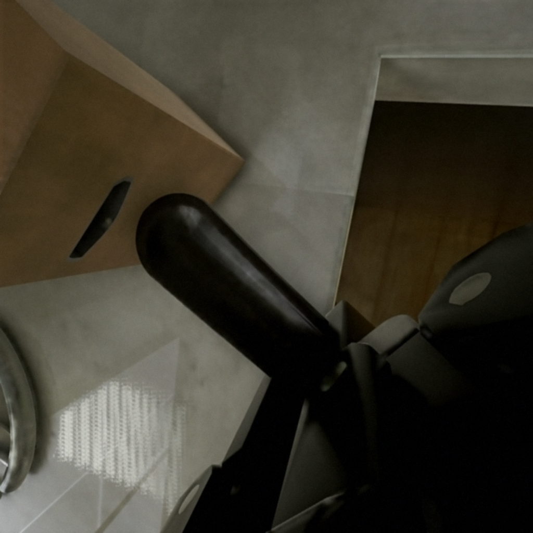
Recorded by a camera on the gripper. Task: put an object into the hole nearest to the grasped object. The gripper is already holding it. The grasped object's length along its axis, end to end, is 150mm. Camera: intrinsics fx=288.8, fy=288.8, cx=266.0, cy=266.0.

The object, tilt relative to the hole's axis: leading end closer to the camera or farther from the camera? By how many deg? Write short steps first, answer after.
If it were straight, the object would be seen about 60° from end-on
It's seen about 67° from end-on
Its rear end leans 67 - 60 = 7° farther from the camera, so its leading end points closer to the camera
=> Closer, 7°
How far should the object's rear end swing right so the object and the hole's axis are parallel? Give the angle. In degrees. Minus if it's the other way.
-7
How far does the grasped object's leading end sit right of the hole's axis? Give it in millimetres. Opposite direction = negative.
9.2
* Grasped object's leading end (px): (145, 212)
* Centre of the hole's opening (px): (102, 221)
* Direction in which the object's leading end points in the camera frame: [-0.77, -0.64, -0.01]
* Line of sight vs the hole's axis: 57°
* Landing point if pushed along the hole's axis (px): (131, 197)
